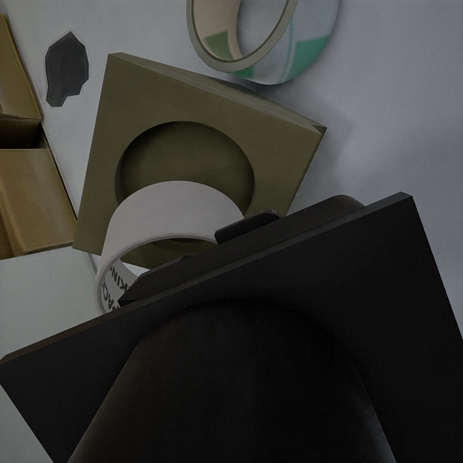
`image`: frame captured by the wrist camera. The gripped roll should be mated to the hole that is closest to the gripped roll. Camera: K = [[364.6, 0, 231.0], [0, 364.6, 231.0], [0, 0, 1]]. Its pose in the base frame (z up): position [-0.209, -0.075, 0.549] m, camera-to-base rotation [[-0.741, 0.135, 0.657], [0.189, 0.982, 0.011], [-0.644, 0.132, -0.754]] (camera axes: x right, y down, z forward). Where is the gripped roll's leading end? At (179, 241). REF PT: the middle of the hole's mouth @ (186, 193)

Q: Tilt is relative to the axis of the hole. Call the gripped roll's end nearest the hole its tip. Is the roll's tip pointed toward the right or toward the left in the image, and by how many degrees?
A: Toward the left, 7°
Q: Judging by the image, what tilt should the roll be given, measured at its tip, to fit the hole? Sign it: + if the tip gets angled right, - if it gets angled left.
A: 7°
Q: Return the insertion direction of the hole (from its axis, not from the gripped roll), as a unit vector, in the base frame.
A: [0.54, -0.46, -0.71]
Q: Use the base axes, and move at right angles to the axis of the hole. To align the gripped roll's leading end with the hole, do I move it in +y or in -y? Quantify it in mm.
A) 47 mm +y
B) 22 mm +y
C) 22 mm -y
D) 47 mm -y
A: C
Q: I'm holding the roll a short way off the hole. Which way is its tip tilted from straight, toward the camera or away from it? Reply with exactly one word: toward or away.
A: toward
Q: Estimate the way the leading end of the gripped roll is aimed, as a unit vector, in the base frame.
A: [0.53, -0.60, -0.60]
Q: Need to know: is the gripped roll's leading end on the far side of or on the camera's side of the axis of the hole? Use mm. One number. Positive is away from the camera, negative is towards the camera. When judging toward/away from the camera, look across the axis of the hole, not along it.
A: +27
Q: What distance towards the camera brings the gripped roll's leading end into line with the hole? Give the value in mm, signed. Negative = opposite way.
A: +27
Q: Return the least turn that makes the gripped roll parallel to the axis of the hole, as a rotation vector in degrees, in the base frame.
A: [9, 3, 5]
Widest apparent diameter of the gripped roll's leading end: 140 px
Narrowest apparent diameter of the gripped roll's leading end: 109 px
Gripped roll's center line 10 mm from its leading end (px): (179, 251)
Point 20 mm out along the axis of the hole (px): (183, 206)
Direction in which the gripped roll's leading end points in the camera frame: [-0.13, -0.60, 0.79]
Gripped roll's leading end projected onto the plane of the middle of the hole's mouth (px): (181, 232)
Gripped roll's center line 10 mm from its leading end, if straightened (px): (177, 249)
